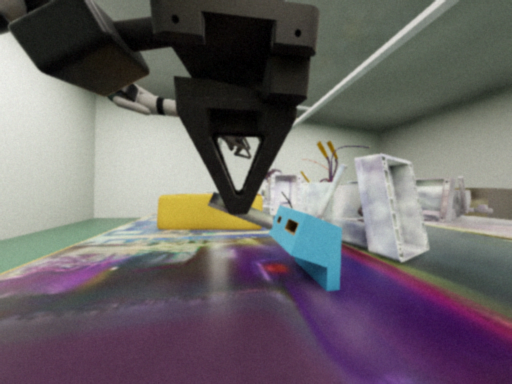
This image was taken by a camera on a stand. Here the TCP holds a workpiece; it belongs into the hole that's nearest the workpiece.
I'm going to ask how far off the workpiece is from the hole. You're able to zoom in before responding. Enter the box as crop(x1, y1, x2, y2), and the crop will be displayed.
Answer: crop(220, 170, 320, 270)
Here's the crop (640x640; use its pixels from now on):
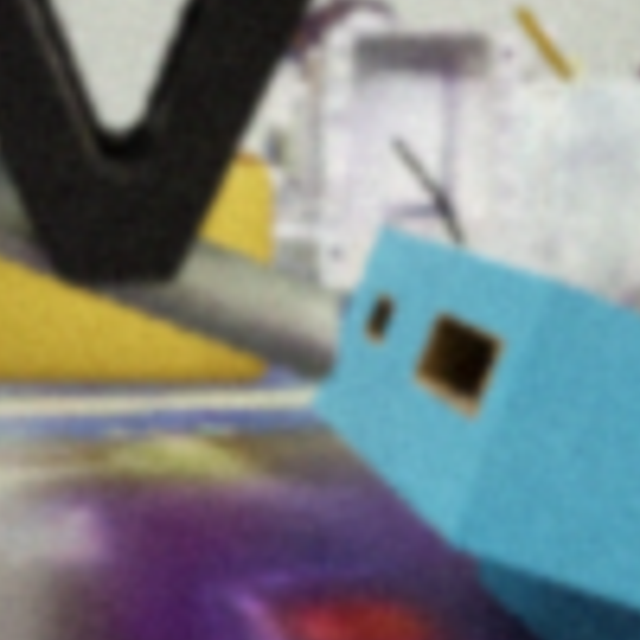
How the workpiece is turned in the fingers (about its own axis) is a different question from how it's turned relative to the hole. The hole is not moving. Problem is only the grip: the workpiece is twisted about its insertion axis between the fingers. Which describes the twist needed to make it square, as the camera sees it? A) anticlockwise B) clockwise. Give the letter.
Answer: A
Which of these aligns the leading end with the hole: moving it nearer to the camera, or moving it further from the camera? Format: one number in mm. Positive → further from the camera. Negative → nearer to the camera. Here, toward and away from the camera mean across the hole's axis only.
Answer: -2
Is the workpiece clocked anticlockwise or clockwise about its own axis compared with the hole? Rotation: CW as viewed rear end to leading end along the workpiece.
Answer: clockwise
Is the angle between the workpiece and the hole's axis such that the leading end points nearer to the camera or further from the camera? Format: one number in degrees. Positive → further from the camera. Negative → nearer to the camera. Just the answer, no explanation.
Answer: -0.6
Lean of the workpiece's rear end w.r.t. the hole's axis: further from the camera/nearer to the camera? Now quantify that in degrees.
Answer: 0.6° further
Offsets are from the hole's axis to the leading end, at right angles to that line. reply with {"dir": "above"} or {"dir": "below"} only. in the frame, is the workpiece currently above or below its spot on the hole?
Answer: {"dir": "below"}
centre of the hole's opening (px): (455, 361)
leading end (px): (329, 337)
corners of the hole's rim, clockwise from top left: (440, 314), (500, 342), (472, 415), (415, 378)
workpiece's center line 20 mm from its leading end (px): (195, 283)
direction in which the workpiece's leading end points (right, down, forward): [0.90, 0.39, 0.20]
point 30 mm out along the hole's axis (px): (259, 286)
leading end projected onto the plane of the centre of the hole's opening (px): (442, 379)
